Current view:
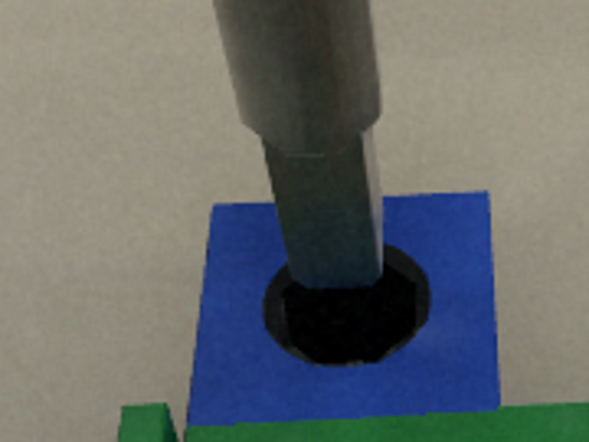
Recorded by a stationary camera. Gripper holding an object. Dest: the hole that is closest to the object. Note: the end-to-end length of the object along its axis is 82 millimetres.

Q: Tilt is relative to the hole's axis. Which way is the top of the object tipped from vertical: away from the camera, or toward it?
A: toward
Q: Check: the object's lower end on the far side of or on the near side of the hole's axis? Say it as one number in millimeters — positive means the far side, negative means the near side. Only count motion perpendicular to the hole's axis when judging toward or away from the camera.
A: -1.7
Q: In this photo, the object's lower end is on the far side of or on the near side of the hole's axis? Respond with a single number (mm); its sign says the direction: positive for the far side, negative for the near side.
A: -1.7
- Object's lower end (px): [341, 261]
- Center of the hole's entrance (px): [347, 301]
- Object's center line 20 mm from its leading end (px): [315, 114]
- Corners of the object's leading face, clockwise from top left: [304, 232], [380, 229], [380, 291], [301, 295]
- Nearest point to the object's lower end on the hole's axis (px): [339, 248]
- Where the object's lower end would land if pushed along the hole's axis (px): [349, 314]
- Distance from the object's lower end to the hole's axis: 1.7 mm
